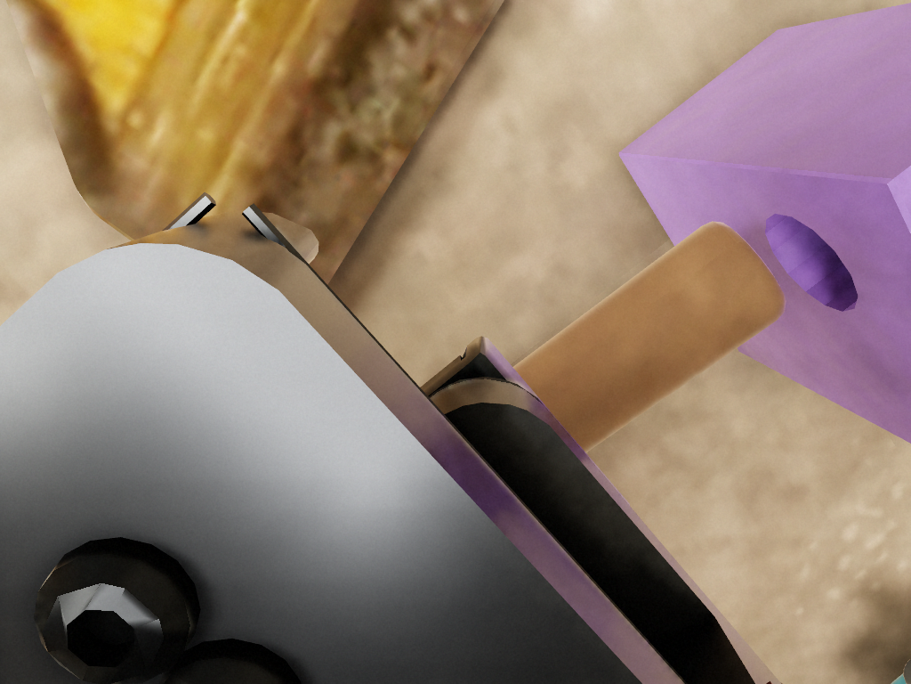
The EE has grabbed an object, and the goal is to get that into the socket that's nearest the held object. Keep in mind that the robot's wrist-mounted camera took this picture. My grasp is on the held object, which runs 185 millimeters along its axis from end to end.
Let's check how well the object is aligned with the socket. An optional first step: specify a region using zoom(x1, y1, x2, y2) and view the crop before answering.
zoom(441, 40, 911, 510)
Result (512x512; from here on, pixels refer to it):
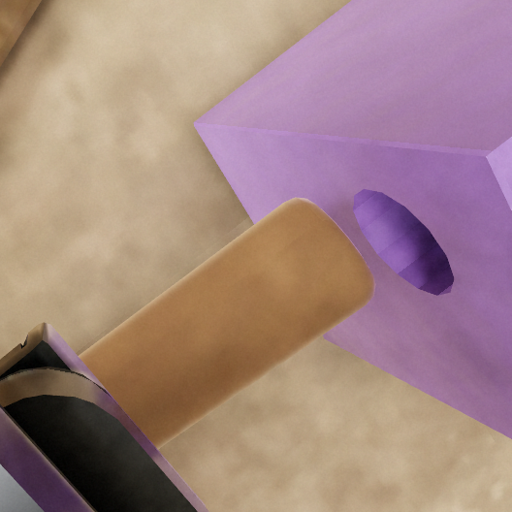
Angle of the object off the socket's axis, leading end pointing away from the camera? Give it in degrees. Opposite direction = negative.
-11
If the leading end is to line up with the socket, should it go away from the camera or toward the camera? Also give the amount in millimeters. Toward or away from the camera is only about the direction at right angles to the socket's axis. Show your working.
Leading end at (342, 240), socket at (400, 242)
Gap along the axis ≈ 8.6 mm
Pushed straight in, it lands at (390, 203)
Its miss has a component of 18.4 px toward the camera
Scale that way ≈ 2.88 px/mm
Offset = 18.4 / 2.88 = 6.4 mm
=> away, 6.4 mm
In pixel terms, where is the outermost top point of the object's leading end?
(303, 191)
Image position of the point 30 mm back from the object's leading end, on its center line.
(171, 361)
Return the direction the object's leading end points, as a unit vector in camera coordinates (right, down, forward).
[0.78, -0.59, -0.22]
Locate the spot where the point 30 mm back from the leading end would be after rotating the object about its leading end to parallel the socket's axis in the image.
(176, 367)
